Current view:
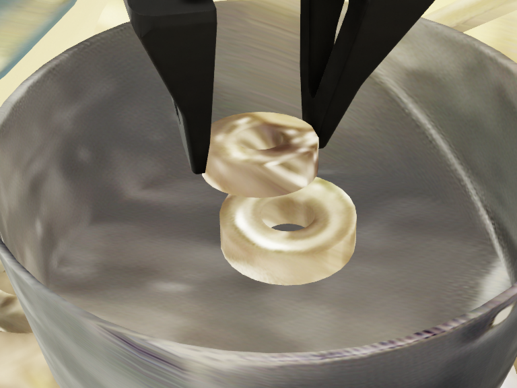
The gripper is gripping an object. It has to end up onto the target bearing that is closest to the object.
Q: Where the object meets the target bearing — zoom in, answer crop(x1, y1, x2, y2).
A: crop(160, 10, 480, 330)
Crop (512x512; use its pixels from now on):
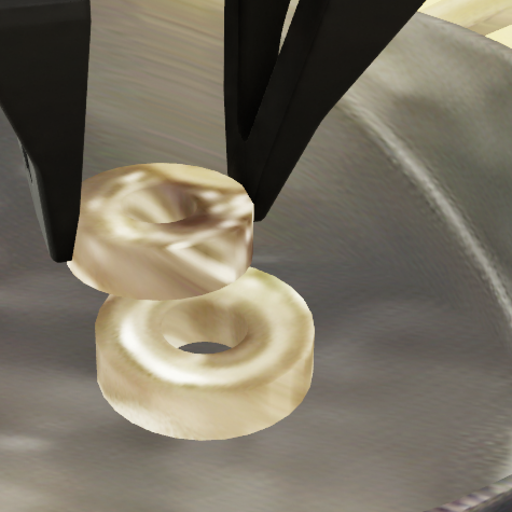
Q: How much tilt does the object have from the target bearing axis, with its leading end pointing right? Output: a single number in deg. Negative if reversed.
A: -0.1
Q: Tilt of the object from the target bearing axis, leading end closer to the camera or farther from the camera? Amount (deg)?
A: closer, 7.9 degrees
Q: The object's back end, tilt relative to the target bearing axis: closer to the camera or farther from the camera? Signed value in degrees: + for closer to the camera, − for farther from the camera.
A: -7.9
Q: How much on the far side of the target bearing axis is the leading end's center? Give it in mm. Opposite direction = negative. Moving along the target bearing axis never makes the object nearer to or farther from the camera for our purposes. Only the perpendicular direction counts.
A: +6.1
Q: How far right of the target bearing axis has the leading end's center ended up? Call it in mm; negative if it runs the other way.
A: -8.1
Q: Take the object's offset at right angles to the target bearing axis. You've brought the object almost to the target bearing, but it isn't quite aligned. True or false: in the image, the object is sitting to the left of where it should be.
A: True
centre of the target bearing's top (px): (204, 326)
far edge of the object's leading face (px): (159, 210)
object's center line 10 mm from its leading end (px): (158, 205)
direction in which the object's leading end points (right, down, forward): [0.01, 0.87, 0.50]
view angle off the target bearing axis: 51.6 degrees
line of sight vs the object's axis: 61.3 degrees
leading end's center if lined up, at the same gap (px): (204, 273)
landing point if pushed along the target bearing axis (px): (160, 306)
